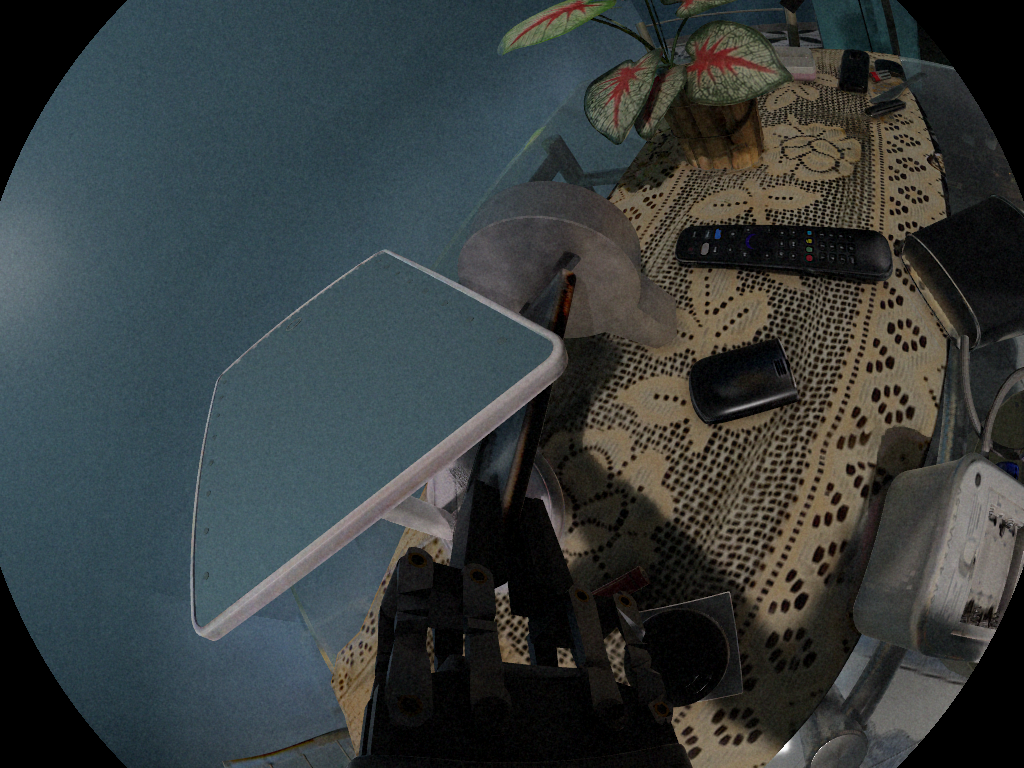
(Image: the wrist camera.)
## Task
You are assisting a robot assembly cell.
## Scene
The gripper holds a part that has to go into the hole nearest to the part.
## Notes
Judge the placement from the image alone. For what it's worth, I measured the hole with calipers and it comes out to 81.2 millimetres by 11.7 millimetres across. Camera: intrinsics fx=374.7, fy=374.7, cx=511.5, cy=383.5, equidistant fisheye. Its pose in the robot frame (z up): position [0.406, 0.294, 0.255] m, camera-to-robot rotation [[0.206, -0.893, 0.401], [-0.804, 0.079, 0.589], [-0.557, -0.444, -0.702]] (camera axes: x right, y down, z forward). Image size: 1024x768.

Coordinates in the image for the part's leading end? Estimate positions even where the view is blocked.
(544, 296)
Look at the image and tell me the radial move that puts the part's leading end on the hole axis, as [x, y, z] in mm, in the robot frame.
[0.0, -0.2, -0.3]
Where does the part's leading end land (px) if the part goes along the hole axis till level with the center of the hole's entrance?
(546, 288)
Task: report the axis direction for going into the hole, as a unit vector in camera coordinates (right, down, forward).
[0.21, -0.89, 0.40]
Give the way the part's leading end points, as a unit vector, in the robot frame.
[1.00, -0.04, -0.03]
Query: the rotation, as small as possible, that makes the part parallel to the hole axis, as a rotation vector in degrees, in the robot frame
[0, -2, 2]
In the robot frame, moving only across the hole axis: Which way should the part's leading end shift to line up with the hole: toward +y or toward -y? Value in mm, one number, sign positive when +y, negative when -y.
-0.2
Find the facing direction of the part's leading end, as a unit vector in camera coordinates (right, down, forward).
[0.25, -0.88, 0.39]
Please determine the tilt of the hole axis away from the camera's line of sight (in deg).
51
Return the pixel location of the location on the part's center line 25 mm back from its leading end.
(536, 326)
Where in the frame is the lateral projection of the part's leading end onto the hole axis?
(545, 296)
